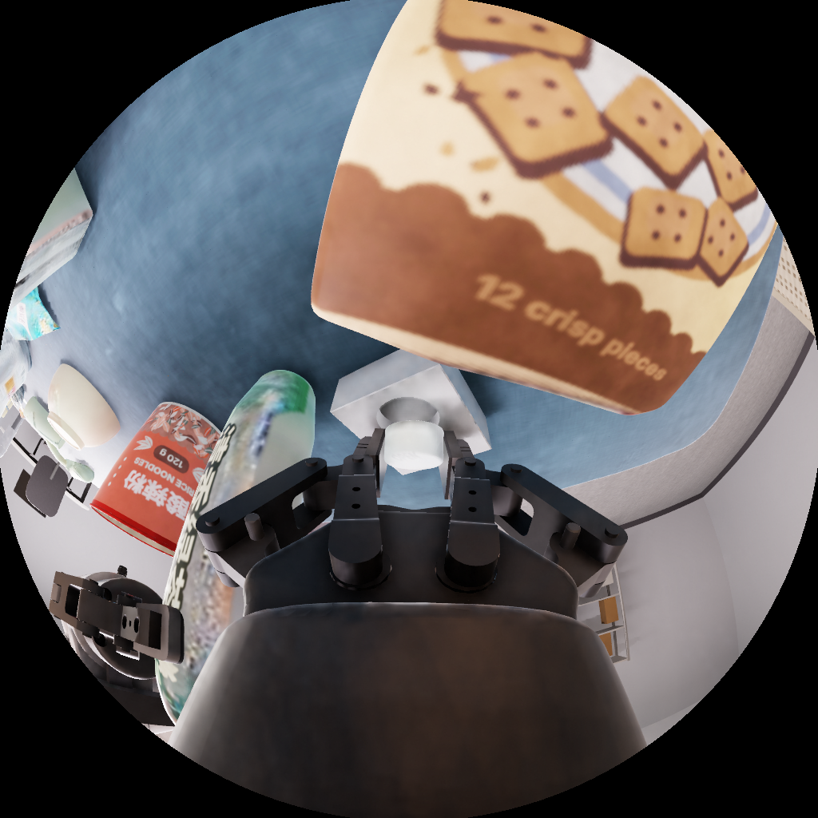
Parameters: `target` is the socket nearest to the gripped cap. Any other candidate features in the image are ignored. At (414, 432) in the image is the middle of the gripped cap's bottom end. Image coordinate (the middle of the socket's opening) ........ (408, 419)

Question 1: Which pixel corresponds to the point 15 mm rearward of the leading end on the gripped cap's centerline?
(413, 459)

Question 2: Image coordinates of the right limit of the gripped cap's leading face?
(443, 433)

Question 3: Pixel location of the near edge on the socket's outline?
(408, 396)

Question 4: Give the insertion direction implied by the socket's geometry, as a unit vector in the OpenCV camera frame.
[0.02, -0.73, 0.68]

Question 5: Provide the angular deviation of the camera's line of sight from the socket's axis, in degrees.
49°

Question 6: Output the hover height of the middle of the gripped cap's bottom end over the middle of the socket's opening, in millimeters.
6.3 mm

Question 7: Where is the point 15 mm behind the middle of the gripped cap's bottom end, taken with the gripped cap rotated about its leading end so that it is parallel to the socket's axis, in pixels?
(414, 456)

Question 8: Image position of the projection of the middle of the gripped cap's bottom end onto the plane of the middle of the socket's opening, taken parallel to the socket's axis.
(414, 423)

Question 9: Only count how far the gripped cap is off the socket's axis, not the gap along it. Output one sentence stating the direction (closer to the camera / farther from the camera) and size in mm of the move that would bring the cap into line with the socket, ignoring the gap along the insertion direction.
Move it 2.9 mm closer to the camera.

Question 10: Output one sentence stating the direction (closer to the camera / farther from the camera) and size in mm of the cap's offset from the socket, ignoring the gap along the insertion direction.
The cap is 2.9 mm farther from the camera.

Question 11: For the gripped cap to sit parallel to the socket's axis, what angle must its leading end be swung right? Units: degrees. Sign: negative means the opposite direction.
-1

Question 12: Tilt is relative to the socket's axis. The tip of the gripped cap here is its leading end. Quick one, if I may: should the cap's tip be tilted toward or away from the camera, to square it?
Away

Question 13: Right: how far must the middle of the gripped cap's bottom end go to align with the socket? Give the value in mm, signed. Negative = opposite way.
-3.5

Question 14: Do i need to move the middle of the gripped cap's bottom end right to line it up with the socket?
No
